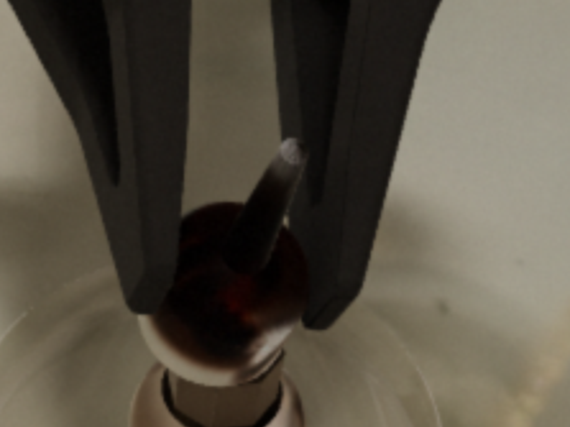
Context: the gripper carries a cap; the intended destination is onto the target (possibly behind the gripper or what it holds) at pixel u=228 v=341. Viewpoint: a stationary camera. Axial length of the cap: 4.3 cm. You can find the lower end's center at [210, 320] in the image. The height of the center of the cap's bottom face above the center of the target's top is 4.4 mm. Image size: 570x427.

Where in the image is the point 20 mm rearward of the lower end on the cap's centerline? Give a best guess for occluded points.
[246, 249]
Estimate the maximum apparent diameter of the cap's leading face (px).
151 px
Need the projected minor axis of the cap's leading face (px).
130 px
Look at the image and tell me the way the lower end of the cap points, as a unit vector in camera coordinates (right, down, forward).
[-0.24, 0.35, 0.91]
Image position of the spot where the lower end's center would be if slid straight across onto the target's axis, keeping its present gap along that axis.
[231, 322]
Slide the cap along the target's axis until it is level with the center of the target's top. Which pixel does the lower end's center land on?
[207, 340]
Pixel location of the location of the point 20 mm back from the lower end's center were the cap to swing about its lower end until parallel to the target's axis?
[223, 220]
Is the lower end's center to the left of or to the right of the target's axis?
left
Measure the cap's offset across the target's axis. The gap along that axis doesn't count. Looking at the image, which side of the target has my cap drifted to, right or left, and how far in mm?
Left, 2.8 mm
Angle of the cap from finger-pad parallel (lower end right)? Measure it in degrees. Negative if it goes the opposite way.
0
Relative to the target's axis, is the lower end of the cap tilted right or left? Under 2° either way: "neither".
left
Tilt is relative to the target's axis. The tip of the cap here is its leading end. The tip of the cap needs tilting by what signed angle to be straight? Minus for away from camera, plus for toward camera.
+10°
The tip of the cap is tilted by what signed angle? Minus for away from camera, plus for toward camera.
-10°
